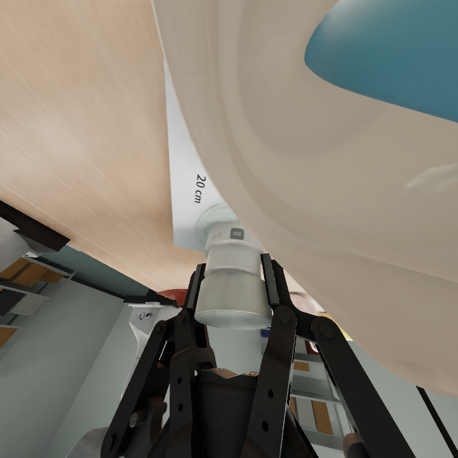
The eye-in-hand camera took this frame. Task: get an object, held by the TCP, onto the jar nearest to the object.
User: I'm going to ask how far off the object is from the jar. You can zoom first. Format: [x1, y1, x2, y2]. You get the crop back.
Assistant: [160, 240, 280, 360]
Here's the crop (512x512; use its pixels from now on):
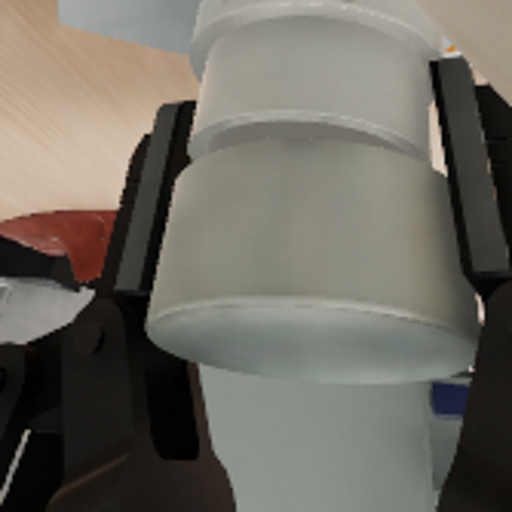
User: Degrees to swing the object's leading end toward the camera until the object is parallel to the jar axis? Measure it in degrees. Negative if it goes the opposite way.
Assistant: +4
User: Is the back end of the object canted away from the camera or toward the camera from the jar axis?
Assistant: Toward
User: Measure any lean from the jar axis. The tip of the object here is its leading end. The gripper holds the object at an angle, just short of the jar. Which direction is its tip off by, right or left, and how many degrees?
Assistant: Left, 2 degrees
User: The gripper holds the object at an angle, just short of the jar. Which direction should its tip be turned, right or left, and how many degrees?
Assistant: Right, 2 degrees
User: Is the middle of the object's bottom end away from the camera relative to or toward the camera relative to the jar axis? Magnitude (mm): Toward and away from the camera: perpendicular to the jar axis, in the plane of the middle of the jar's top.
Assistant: Away, 8.1 mm
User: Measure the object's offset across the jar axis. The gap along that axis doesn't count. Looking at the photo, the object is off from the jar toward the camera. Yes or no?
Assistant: No
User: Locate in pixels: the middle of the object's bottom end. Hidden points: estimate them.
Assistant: (316,206)
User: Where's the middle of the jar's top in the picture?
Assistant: (308,167)
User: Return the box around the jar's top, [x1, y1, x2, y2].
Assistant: [188, 112, 433, 207]
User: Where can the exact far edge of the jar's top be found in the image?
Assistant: (306,207)
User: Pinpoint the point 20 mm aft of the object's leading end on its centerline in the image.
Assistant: (312,329)
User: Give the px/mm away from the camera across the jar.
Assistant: 2.1
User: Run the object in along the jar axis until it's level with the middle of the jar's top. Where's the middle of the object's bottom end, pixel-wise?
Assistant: (318,184)
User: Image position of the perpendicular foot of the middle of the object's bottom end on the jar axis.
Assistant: (306,190)
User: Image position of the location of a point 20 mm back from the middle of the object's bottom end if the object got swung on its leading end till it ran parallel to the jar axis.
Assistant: (308,331)
